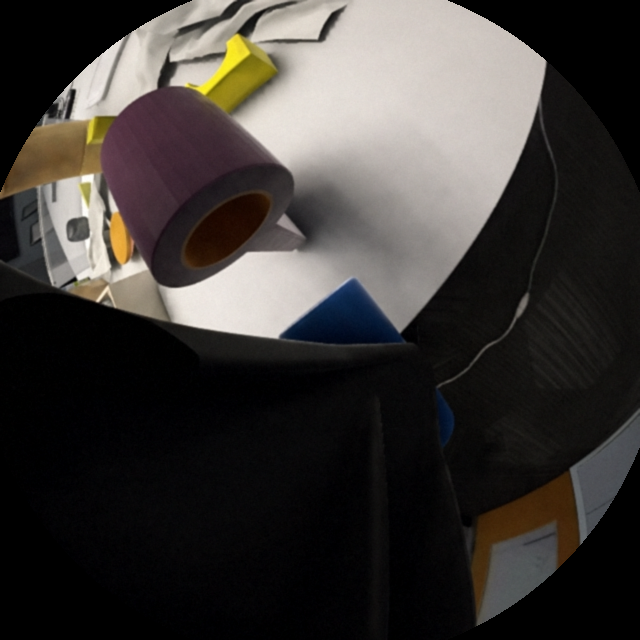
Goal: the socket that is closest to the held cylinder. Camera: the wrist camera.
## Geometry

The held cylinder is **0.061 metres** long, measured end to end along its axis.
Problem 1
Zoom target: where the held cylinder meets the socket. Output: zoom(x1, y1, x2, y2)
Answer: zoom(90, 140, 350, 400)
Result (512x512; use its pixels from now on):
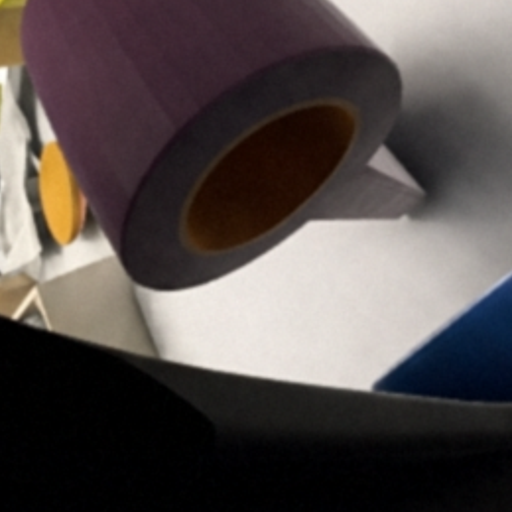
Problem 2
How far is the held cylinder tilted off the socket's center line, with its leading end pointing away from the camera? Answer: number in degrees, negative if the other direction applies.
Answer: -1
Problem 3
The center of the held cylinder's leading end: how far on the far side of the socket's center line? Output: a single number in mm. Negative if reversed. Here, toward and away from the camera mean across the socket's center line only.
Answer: 4
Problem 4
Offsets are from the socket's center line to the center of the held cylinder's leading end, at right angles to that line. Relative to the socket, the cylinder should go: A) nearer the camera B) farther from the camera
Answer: A
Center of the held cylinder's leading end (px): (441, 325)
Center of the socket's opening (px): (272, 183)
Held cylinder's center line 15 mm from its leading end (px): (502, 401)
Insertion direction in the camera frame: [-0.63, -0.77, -0.08]
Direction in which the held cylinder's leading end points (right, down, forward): [-0.63, -0.77, -0.09]
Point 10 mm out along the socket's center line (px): (310, 230)
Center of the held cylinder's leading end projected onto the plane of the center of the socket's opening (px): (311, 166)
